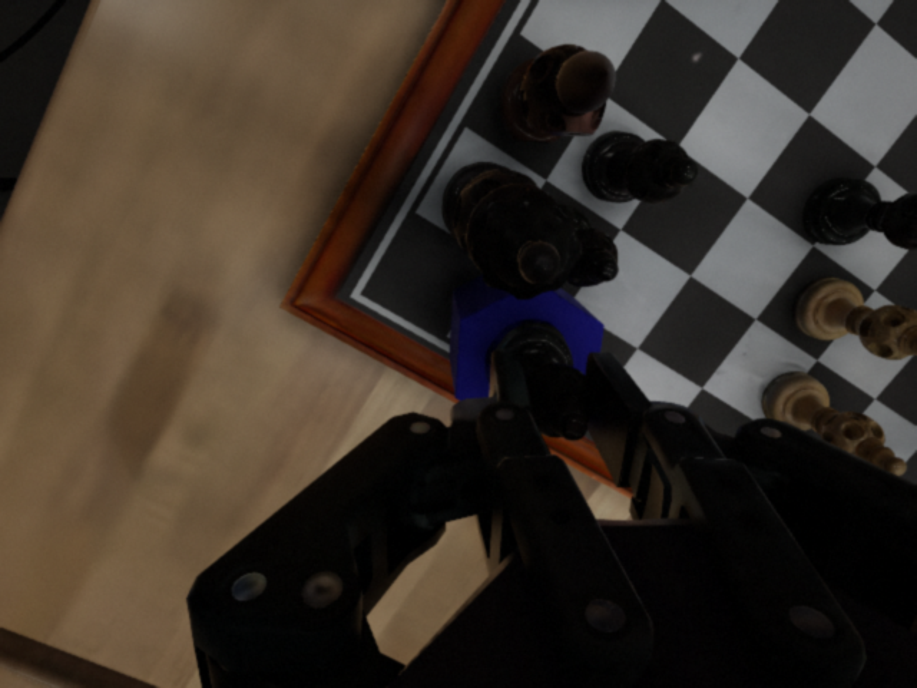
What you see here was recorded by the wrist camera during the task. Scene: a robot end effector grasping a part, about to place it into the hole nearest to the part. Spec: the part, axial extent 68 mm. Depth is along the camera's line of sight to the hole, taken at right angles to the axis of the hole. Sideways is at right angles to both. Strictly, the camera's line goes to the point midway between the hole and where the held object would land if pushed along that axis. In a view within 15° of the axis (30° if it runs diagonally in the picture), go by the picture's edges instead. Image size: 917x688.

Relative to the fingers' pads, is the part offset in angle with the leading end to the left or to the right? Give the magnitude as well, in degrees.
Right, 1°

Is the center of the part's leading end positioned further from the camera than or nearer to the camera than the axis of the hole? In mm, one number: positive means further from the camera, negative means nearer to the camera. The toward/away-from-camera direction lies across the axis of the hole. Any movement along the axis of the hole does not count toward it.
-0.7

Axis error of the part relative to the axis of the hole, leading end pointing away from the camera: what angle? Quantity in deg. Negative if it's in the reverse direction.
7

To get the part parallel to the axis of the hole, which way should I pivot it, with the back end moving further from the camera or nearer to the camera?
Further

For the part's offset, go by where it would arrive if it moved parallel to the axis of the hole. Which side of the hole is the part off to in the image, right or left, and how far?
Right, 1.1 mm

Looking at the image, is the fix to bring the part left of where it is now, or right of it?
The fix is to bring it left.
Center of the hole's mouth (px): (528, 362)
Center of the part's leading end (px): (533, 364)
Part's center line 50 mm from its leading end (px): (559, 405)
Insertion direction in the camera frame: [-0.06, -0.31, 0.95]
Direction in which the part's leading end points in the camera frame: [-0.02, -0.19, 0.98]
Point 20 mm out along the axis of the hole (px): (539, 382)
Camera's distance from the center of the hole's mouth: 21.1 cm
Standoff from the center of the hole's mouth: 4.6 mm
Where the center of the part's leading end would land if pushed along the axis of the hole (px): (530, 359)
